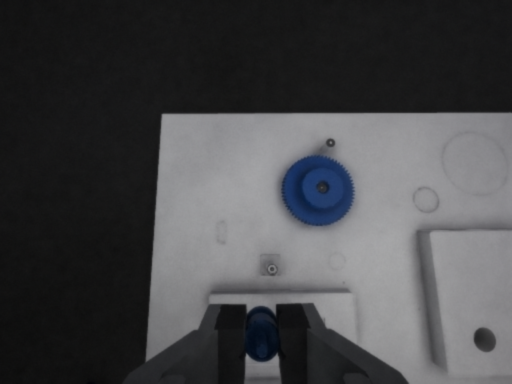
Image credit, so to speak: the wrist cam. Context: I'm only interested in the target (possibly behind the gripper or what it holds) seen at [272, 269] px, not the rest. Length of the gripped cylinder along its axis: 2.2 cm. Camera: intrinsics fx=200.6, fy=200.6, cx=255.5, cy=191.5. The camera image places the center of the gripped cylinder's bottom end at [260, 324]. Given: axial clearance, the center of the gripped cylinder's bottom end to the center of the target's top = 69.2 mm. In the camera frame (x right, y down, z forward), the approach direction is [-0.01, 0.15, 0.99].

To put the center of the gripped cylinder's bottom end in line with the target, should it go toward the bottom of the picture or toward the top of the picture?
up
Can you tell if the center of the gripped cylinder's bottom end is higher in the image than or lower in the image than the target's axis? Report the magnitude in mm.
7.0 mm lower
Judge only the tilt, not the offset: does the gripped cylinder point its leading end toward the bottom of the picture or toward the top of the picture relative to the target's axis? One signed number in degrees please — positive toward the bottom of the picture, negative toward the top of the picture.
5.4
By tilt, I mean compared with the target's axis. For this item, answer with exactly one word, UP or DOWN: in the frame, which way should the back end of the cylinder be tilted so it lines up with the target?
DOWN
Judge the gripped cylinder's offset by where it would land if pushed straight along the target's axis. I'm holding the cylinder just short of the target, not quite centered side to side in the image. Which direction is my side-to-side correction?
Rightward.
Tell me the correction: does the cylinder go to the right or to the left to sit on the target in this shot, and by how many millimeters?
To the right, 11.3 millimeters
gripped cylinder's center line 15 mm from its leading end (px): [261, 340]
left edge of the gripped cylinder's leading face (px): [244, 324]
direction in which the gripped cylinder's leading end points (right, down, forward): [0.01, 0.24, 0.97]
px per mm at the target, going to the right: 1.3
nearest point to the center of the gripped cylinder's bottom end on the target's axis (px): [286, 306]
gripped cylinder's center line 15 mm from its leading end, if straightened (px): [262, 345]
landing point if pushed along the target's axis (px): [257, 279]
